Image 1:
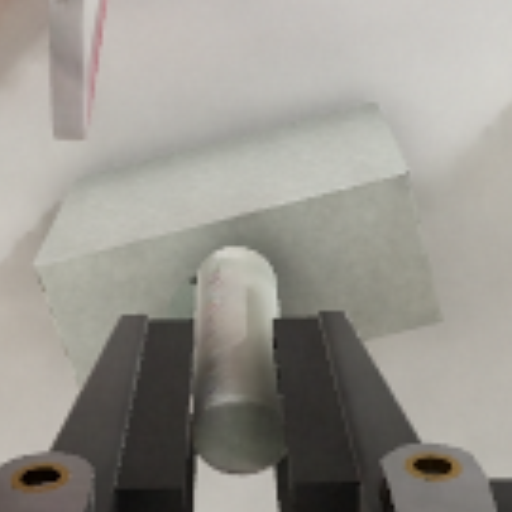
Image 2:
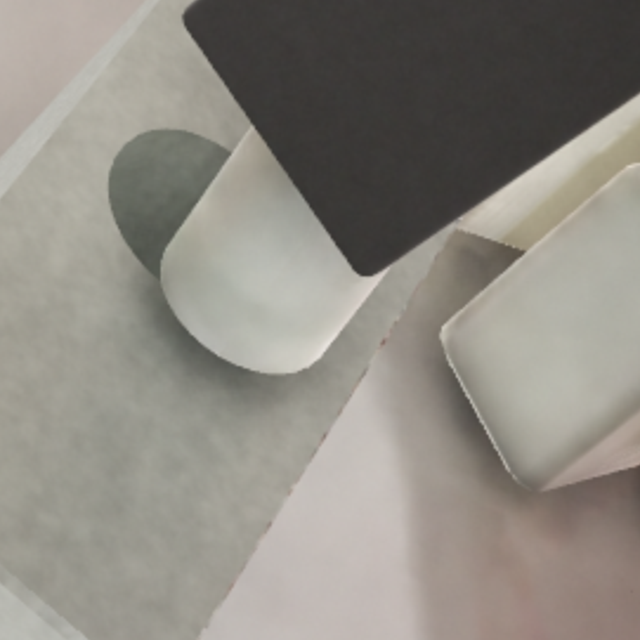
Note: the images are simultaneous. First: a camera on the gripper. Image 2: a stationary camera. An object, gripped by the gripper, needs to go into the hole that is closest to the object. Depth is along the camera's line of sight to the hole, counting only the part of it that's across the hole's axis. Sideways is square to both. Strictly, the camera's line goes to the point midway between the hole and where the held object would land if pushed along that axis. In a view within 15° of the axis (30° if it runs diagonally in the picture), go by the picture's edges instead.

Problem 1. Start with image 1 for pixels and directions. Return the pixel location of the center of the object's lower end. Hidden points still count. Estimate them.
(236, 277)

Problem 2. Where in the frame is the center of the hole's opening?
(213, 313)

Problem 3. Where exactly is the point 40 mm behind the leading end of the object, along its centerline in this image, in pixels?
(234, 411)

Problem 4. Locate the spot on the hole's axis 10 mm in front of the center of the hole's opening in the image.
(211, 337)

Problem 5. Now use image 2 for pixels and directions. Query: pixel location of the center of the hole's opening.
(199, 217)

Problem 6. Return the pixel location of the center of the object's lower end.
(236, 310)

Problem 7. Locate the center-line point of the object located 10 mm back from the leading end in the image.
(293, 233)

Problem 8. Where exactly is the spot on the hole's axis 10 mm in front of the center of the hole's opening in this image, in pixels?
(266, 152)

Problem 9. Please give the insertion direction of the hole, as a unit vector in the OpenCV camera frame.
[-0.53, 0.53, 0.67]

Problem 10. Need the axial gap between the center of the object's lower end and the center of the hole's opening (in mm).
1 mm

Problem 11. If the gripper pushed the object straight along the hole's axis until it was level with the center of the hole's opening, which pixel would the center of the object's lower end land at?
(230, 316)

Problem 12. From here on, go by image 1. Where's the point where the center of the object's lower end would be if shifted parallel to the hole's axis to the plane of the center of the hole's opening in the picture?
(236, 275)

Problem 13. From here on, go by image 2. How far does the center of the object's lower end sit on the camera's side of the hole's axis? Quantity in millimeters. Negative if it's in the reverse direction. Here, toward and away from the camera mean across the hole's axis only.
+6

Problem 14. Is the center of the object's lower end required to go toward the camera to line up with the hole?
No

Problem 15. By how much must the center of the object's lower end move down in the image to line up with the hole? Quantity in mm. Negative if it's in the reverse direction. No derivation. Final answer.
-7

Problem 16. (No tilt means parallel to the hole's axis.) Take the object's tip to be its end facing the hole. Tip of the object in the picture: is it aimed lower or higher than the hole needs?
lower

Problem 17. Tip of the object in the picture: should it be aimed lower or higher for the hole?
higher
